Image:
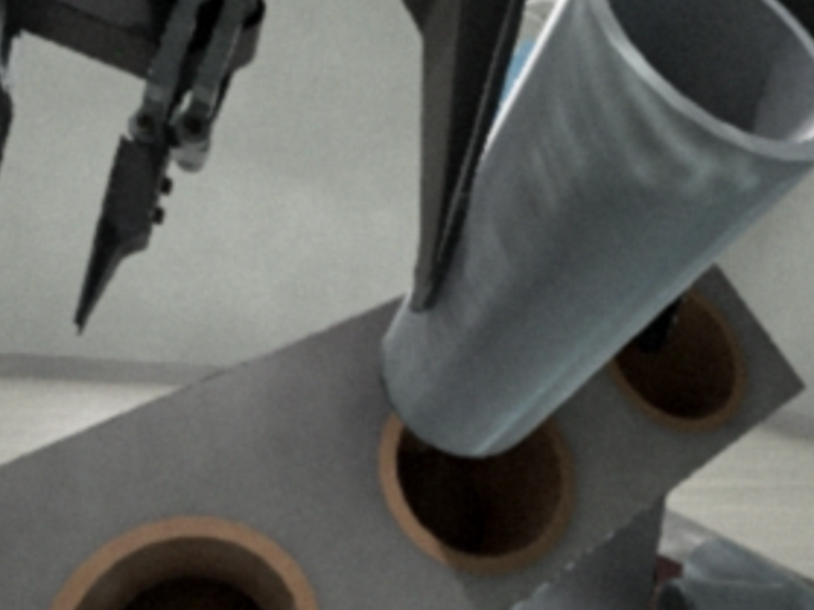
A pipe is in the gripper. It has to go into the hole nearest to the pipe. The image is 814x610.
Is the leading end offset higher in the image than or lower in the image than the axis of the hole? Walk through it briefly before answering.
Leading end at [460, 378], hole at [481, 468]
Gap along the axis ≈ 8.9 mm
Pushed straight in, it lands at [440, 402]
Its miss has a component of 60.4 px toward the top of the picture
Scale that way ≈ 6.03 px/mm
Offset = 60.4 / 6.03 = 10.0 mm
So: Higher
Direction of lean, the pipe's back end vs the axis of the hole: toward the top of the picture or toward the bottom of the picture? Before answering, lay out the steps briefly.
Leading end at [460, 378]
50 mm back along its center line: [693, 74]
If it were straight, that would be at [688, 108]
The difference has a component of 40.8 px toward the top of the picture
At about 9.61 px/mm, that's 40.8 / 9.61 = 4.2 mm
Its back end leans asin(4.2 / 50) = 5° that way, so its leading end points toward the bottom of the picture
So: Up
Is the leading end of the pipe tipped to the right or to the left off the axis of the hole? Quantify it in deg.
1° left
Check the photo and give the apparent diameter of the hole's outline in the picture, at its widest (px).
179
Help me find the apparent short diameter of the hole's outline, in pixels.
157
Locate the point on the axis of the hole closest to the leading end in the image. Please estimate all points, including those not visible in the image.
[505, 449]
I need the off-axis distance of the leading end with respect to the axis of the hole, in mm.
12.0
